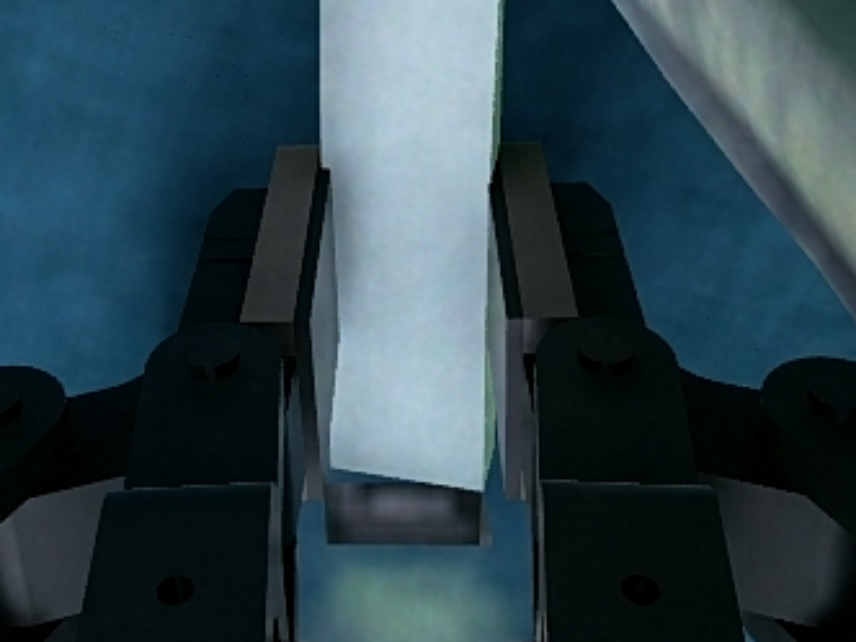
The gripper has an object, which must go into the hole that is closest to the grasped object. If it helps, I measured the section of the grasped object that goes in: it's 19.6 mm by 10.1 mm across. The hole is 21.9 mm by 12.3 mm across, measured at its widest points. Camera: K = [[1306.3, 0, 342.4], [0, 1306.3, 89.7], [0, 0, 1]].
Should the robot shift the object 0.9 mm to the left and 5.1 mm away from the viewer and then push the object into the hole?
Not yet. Turn the object 15° anticlockwise, as seen from its rear end. Then make that move, and push it straight in.
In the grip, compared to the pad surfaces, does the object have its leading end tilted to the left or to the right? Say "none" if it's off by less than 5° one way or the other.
none
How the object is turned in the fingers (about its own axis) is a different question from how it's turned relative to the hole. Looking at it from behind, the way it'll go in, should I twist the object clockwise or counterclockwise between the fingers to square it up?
counterclockwise
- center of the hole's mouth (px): (405, 513)
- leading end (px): (413, 458)
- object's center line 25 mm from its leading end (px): (415, 283)
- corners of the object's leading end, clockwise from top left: (349, 424), (496, 447), (483, 495), (329, 469)
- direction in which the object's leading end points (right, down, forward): [0.01, 0.93, 0.36]
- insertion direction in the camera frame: [0.01, 0.93, 0.37]
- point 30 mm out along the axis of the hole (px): (407, 318)
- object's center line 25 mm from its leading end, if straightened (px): (415, 284)
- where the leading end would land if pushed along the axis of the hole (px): (412, 539)
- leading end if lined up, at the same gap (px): (406, 433)
